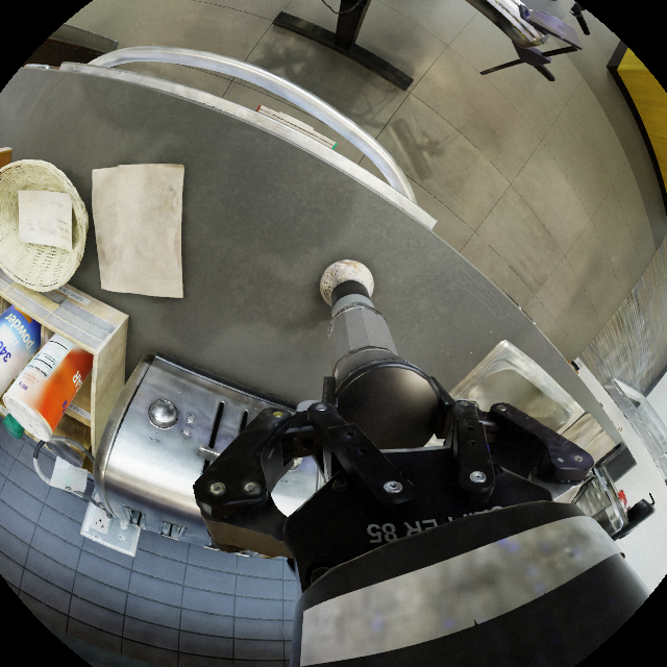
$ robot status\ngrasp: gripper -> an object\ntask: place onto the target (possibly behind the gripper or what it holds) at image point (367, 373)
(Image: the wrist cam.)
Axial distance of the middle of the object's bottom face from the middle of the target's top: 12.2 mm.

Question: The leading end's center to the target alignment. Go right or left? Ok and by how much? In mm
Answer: 2.0 mm left
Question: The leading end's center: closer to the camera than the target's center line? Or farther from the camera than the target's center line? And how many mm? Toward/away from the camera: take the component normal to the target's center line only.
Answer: 0.2 mm closer
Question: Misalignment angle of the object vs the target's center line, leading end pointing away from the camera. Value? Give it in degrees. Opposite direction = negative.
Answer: 26
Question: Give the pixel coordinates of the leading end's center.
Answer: (372, 384)
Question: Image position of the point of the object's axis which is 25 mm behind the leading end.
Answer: (378, 398)
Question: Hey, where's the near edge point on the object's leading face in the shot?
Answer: (364, 349)
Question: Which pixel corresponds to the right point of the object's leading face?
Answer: (408, 375)
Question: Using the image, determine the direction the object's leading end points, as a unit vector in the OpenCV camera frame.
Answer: [0.00, -0.17, 0.99]
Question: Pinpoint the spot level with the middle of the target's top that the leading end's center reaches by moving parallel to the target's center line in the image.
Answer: (370, 372)
